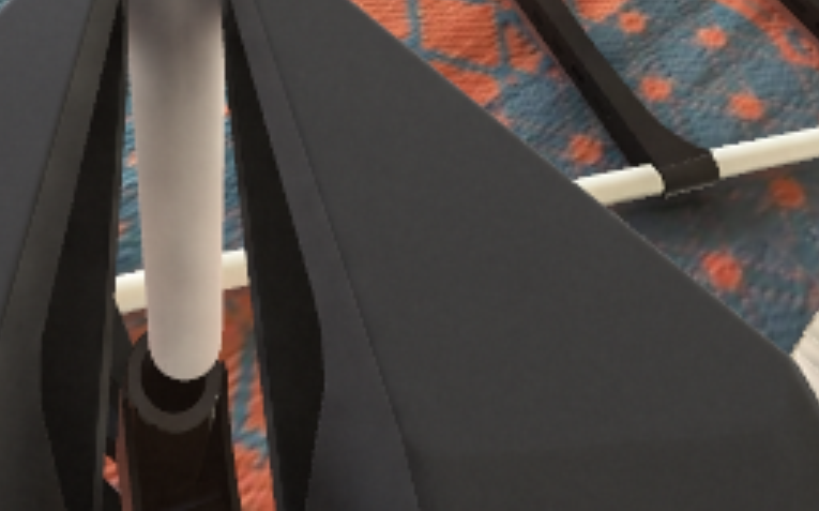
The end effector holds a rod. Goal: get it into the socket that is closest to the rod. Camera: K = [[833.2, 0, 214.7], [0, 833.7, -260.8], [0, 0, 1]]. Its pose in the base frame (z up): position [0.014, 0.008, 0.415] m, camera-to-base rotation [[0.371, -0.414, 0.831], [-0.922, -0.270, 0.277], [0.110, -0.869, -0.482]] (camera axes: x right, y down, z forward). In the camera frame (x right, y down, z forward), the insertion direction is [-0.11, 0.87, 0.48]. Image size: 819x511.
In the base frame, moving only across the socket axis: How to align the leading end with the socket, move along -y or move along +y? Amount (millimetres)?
+y, 2.0 mm
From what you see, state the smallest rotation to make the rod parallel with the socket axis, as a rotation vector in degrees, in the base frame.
[6, 2, 0]
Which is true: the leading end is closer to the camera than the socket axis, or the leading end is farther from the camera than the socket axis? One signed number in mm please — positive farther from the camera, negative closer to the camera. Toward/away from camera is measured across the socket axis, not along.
-4.1
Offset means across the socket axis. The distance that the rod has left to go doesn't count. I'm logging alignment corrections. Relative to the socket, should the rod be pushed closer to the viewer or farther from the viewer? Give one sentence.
It should be pushed farther from the viewer.
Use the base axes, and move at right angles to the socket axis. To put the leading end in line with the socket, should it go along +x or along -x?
+x
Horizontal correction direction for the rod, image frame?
left
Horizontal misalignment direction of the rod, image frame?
right
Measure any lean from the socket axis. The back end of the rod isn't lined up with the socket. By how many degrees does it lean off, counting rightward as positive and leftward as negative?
-6.3°
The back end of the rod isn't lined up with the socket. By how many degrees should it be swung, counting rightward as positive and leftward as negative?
+6.3°
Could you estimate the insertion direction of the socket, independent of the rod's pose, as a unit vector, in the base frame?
[0.00, 0.00, -1.00]
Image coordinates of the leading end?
x=185, y=338
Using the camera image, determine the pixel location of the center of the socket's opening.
x=173, y=373
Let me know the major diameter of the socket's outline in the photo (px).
78 px
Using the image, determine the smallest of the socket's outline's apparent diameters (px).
67 px
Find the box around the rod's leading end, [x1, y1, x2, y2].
[149, 299, 221, 379]
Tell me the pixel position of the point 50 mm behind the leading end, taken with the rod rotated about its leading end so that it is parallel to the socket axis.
x=215, y=169
